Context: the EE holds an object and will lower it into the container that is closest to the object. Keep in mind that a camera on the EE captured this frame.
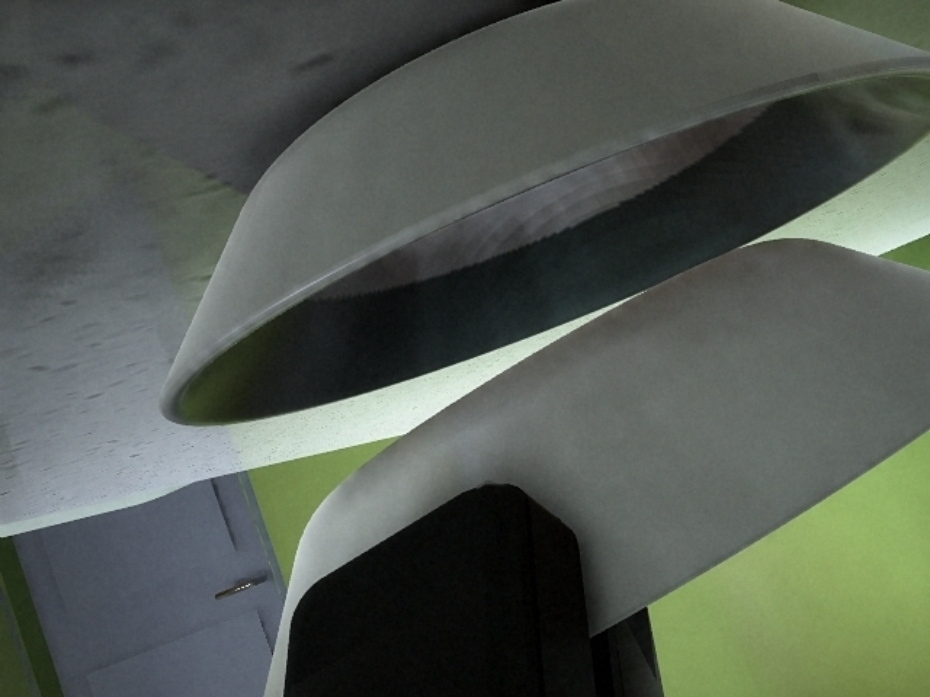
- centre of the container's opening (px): (562, 274)
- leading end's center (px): (543, 372)
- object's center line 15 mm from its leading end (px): (616, 496)
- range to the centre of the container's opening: 12.4 cm
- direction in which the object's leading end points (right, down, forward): [-0.50, -0.86, 0.13]
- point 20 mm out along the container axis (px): (631, 442)
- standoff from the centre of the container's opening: 9.8 mm
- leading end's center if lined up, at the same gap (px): (595, 355)
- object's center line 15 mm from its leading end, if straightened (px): (596, 505)
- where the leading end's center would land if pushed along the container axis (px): (509, 287)
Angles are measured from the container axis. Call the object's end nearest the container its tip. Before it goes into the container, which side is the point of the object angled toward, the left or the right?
It's angled toward the left.
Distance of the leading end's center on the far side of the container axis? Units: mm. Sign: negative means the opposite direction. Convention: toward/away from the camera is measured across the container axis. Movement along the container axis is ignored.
-5.1
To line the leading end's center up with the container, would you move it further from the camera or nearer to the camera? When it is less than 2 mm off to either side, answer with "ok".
further
